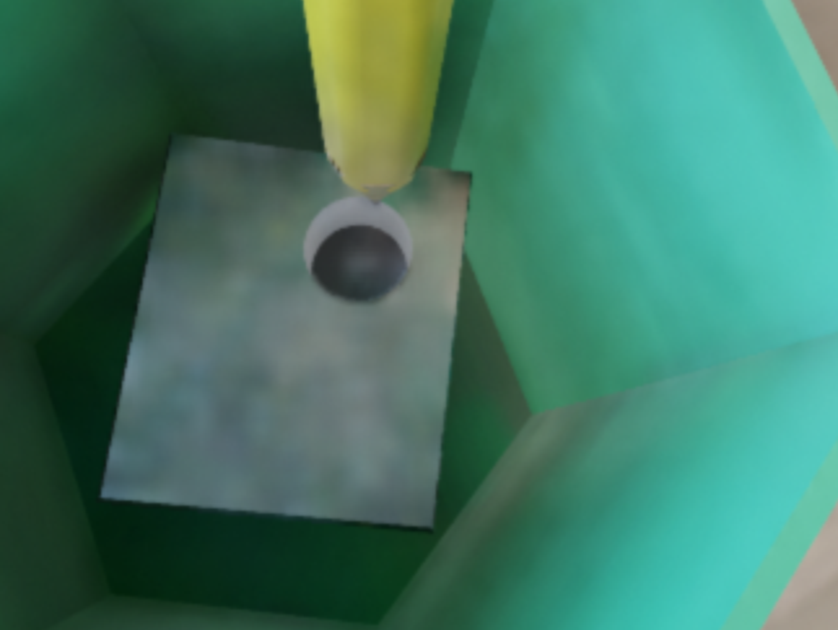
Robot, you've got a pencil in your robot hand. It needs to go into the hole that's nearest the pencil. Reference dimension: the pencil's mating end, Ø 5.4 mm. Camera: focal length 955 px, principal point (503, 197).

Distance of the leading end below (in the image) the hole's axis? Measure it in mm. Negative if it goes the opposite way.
-3.8
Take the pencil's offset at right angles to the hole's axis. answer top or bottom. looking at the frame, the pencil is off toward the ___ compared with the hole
top
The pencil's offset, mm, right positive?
1.4 mm
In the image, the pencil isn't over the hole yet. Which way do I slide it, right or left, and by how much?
Left, 1.4 mm
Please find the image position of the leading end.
(375, 201)
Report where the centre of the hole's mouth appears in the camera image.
(358, 248)
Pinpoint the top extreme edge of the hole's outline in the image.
(360, 196)
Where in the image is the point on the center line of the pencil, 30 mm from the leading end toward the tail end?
(377, 69)
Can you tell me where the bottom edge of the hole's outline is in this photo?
(356, 301)
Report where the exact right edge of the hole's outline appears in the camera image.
(412, 249)
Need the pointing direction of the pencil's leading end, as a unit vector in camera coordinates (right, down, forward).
[-0.13, 0.27, 0.95]
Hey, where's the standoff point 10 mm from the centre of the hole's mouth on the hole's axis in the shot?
(357, 223)
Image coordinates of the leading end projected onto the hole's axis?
(358, 243)
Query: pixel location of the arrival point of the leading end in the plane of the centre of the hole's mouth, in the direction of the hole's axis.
(375, 207)
